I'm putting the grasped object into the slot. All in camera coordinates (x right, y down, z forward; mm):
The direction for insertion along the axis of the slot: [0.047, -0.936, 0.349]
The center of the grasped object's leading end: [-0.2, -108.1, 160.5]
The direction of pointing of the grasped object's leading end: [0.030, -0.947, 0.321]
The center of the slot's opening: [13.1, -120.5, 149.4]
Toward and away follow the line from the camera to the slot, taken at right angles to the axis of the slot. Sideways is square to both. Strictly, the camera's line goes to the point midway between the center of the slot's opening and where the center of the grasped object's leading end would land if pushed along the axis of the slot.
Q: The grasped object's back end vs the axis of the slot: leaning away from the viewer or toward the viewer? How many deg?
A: 2 degrees away

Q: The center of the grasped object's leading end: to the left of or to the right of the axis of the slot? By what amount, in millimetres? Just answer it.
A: 12.8 mm left

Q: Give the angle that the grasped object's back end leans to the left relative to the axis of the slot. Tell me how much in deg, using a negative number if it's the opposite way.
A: -1

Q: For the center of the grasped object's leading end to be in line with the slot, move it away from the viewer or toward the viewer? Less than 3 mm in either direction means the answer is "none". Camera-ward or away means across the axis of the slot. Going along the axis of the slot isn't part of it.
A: toward
